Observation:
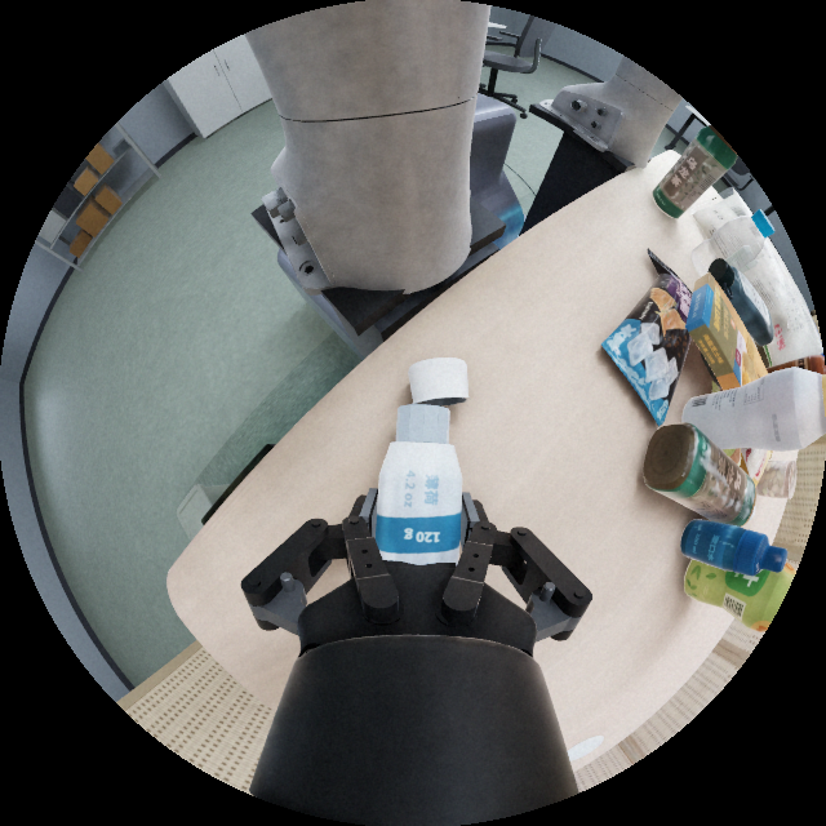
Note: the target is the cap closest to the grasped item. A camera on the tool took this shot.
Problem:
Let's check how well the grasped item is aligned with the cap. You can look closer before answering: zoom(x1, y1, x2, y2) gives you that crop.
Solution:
zoom(290, 340, 530, 580)
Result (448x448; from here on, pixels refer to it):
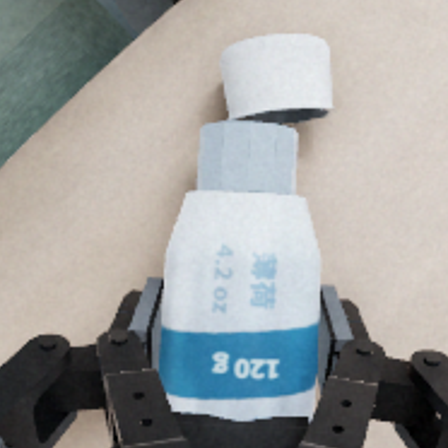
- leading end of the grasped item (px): [249, 130]
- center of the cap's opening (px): [281, 117]
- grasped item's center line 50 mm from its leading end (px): [242, 281]
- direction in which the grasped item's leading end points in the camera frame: [0.05, -0.98, 0.17]
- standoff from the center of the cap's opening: 4.6 mm
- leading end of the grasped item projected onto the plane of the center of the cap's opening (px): [247, 117]

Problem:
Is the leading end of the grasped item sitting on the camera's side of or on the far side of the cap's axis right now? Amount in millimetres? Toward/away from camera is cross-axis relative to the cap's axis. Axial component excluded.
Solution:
Unclear from this view: probably between 22.0 mm to the camera's side and 2.0 mm to the far side. I'd look again from closer, or from another side.

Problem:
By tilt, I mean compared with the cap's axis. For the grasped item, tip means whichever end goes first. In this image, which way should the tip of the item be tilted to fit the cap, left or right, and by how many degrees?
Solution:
Left, 8 degrees

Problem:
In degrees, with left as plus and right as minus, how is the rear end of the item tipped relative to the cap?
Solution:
+8°

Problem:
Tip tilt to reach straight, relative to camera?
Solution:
4° toward the camera.
